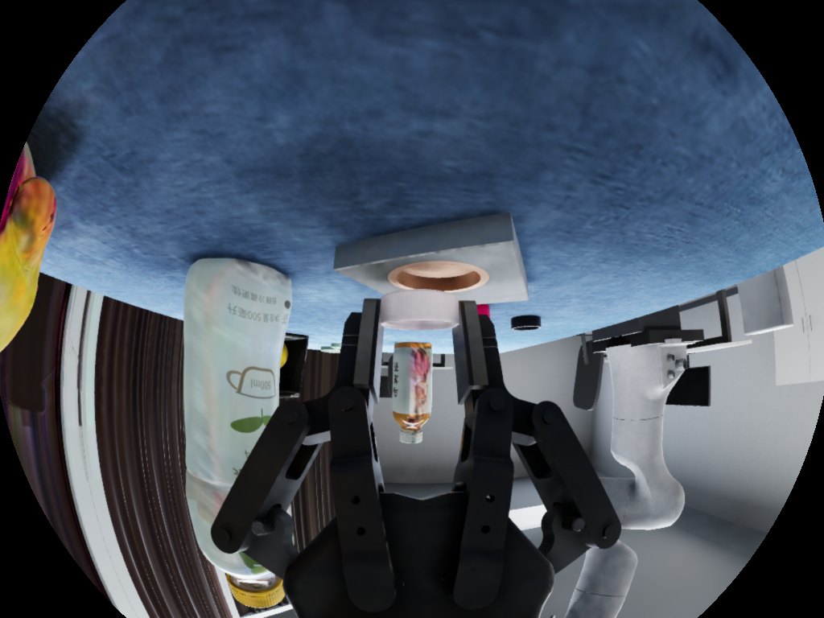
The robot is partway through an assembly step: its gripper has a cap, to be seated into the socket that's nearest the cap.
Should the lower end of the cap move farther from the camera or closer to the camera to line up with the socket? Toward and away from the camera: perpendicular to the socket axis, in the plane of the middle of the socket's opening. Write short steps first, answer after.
Leading end at (419, 298), socket at (438, 279)
Gap along the axis ≈ 9.0 mm
Pushed straight in, it lands at (419, 277)
Its miss has a component of 2.4 px closer to the camera
Scale that way ≈ 0.74 px/mm
Offset = 2.4 / 0.74 = 3.2 mm
Answer: Farther
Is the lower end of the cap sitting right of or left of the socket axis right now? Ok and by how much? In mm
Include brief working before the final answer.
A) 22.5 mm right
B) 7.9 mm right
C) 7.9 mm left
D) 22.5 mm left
Leading end at (419, 298), socket at (438, 279)
Gap along the axis ≈ 9.0 mm
Pushed straight in, it lands at (419, 277)
Its miss has a component of 18.6 px left
Scale that way ≈ 2.36 px/mm
Offset = 18.6 / 2.36 = 7.9 mm
Answer: C
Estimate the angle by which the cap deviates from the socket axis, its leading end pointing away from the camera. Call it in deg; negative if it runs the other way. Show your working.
If it were straight, the cap would be seen about 76° from end-on
It's seen about 77° from end-on
Its tail end leans 77 - 76 = 1° farther from the camera, so its leading end points closer to the camera
Answer: -1
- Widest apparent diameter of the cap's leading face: 78 px
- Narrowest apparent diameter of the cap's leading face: 18 px
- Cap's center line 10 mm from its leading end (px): (419, 322)
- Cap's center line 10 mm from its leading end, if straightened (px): (419, 322)
